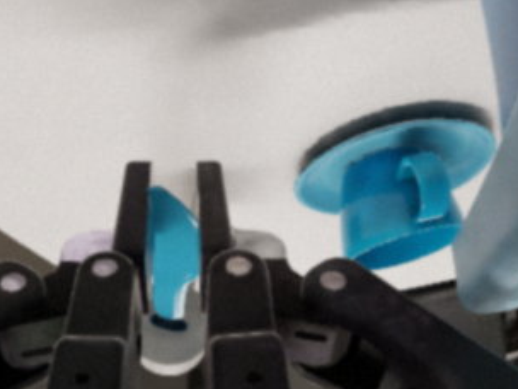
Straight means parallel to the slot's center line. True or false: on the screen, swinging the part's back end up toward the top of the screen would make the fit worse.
True
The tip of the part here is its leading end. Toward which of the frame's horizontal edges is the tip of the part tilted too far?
Toward the bottom edge
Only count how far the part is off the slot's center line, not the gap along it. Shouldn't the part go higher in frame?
No
